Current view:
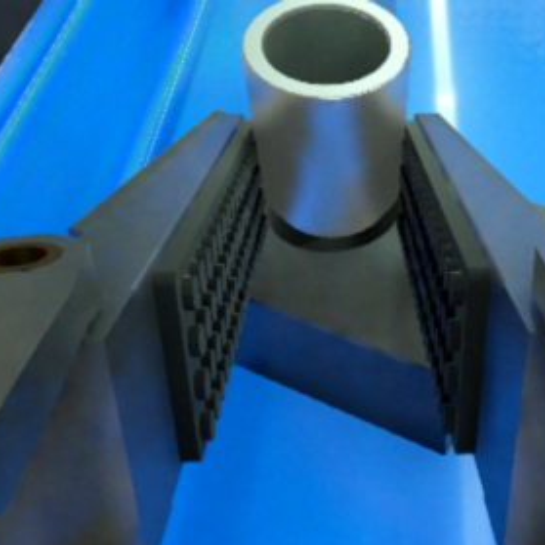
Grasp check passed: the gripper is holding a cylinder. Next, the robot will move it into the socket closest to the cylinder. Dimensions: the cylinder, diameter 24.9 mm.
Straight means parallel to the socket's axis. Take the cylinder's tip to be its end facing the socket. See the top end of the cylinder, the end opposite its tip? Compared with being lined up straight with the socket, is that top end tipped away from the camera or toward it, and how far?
Toward the camera, 9 degrees.

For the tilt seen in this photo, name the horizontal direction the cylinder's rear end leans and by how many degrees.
Right, 3°

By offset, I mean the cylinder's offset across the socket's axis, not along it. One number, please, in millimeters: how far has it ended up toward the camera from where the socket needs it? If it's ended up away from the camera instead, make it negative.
+11.7 mm

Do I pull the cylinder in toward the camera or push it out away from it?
Push it out away from the camera, 11.7 mm.
